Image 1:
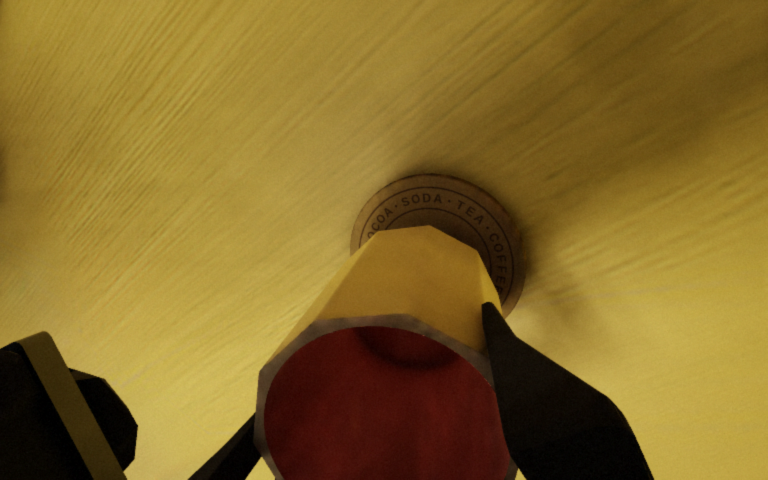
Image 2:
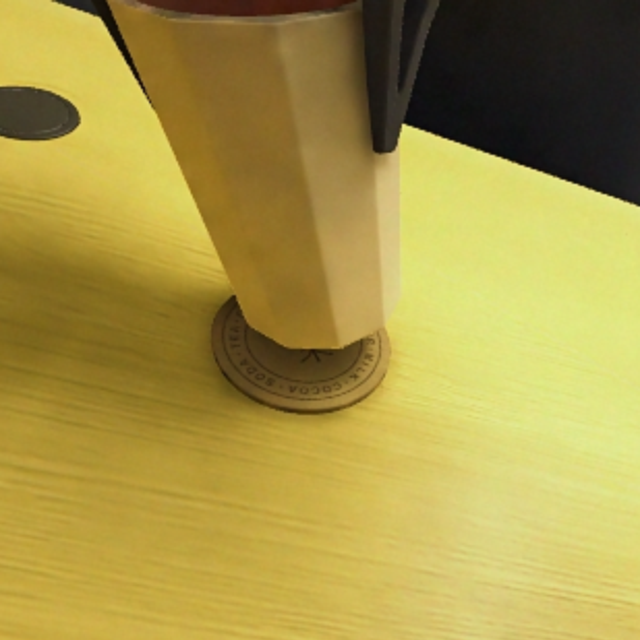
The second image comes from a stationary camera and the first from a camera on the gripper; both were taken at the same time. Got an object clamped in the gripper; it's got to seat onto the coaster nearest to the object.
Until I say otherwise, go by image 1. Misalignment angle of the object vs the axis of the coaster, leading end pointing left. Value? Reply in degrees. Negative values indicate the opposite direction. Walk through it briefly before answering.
Leading end at (415, 301)
50 mm back along its center line: (403, 350)
If it were straight, that would be at (381, 356)
The difference has a component of 22.1 px right
At about 2.37 px/mm, that's 22.1 / 2.37 = 9.3 mm
Its back end leans asin(9.3 / 50) = 11° that way, so its leading end points left
So: 11

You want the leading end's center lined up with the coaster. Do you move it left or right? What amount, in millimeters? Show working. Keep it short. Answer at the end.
Leading end at (415, 301), coaster at (431, 264)
Gap along the axis ≈ 23.6 mm
Pushed straight on, it lands at (427, 281)
Its miss has a component of 3.6 px left
Scale that way ≈ 1.81 px/mm
Offset = 3.6 / 1.81 = 2.0 mm
So: right, 2.0 mm

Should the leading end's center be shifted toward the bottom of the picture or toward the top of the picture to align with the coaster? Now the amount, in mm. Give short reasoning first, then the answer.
Leading end at (415, 301), coaster at (431, 264)
Gap along the axis ≈ 23.6 mm
Pushed straight on, it lands at (427, 281)
Its miss has a component of 17.9 px toward the bottom of the picture
Scale that way ≈ 1.67 px/mm
Offset = 17.9 / 1.67 = 10.7 mm
So: up, 10.7 mm

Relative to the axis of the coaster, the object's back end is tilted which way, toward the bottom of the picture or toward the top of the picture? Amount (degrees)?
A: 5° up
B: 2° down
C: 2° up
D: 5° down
A
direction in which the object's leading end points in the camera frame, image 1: [0.16, -0.28, 0.95]
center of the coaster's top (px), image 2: (305, 337)
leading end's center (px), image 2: (323, 298)
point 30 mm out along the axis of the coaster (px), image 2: (302, 292)
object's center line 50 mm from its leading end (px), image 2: (299, 187)
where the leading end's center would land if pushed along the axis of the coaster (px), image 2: (323, 332)

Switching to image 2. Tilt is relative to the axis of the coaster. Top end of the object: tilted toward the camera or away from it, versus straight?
Away

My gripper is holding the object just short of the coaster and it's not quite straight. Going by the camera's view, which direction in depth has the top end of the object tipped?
Away from the camera
